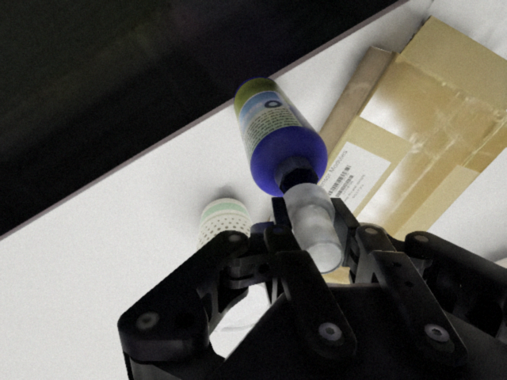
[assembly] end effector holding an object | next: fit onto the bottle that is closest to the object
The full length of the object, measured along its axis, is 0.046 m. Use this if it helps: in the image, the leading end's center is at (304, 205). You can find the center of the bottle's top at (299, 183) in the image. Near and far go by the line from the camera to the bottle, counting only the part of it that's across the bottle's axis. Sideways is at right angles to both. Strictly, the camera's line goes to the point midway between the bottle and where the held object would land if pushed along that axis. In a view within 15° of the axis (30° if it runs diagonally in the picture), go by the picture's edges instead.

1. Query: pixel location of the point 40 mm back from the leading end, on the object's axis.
(320, 250)
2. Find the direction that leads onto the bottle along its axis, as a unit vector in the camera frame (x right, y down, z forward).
[-0.15, -0.55, 0.82]
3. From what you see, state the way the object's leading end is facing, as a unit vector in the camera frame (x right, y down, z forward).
[-0.02, -0.46, 0.89]
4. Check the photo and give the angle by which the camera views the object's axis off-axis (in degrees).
32.4°
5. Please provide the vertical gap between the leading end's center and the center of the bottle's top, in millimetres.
9 mm
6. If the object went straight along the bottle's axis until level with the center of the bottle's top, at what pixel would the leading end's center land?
(300, 196)
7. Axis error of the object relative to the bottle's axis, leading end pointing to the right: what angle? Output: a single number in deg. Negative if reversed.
+3.8
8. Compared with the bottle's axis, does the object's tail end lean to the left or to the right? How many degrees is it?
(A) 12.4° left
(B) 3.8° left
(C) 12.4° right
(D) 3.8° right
B
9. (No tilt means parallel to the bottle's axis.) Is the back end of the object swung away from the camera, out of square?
No
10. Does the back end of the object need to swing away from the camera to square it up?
Yes
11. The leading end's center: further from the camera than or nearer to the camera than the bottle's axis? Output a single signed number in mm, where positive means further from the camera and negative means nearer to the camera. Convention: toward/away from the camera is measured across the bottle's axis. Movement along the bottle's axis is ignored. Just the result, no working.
+10
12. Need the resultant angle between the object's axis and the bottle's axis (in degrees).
9.4°
